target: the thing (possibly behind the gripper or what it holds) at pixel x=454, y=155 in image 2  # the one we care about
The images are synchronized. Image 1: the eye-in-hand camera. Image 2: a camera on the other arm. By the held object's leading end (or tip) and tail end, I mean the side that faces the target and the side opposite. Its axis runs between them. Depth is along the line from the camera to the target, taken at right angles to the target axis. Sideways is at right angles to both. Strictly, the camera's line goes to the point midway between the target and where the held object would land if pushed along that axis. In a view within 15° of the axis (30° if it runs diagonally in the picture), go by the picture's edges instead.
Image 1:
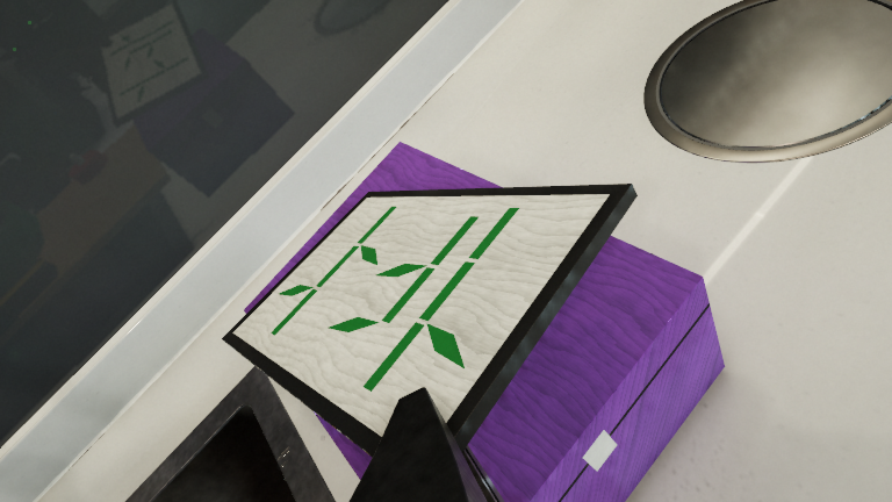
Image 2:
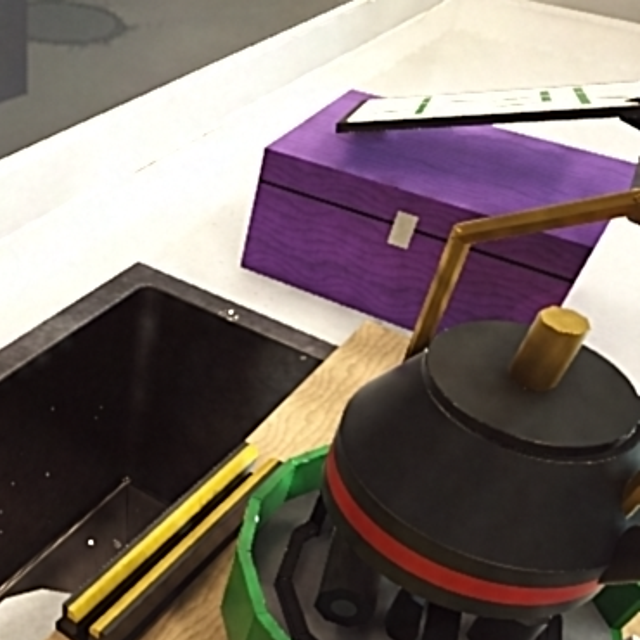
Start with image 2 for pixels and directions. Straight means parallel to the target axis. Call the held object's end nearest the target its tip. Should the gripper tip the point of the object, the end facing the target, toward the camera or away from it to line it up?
Away from it
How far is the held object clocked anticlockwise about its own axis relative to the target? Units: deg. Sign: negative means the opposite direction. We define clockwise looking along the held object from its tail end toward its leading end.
+12
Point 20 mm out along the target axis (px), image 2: (466, 125)
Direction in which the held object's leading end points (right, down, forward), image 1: [0.52, 0.71, 0.47]
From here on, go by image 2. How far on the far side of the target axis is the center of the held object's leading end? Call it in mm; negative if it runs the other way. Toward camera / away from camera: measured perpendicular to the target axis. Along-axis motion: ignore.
-8
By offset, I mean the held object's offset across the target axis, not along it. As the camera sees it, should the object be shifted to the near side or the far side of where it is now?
the far side
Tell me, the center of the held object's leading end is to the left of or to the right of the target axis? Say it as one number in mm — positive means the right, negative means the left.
+16
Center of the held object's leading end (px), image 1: (390, 286)
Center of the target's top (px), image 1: (415, 297)
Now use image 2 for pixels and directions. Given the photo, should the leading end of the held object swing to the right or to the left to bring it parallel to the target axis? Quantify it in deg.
Left, 13 deg
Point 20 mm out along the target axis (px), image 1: (395, 278)
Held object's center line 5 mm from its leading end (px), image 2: (498, 102)
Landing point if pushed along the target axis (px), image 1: (427, 320)
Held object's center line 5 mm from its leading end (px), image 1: (383, 279)
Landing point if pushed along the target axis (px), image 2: (475, 164)
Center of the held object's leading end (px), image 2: (497, 111)
